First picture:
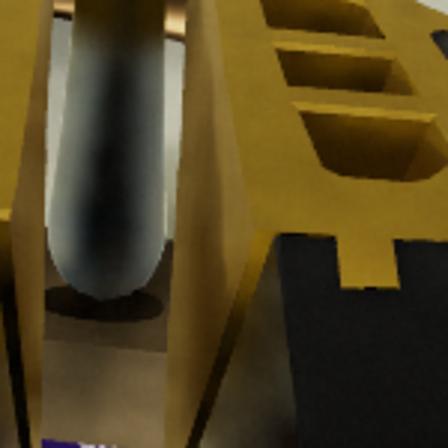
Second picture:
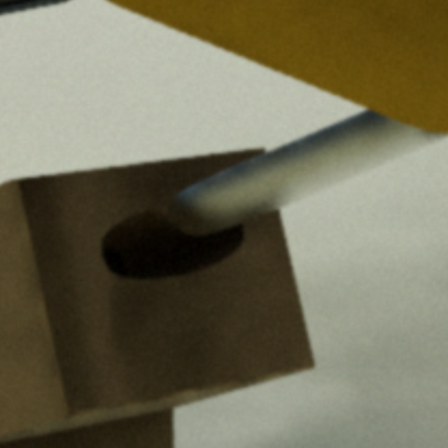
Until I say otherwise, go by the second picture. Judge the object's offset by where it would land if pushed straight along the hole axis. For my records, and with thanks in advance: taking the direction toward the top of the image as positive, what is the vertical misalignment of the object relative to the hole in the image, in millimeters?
+1.8 mm
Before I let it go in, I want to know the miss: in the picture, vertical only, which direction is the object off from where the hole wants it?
Up
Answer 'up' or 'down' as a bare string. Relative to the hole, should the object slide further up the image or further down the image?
down
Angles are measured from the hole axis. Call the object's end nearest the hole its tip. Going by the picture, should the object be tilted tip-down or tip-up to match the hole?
tip-up
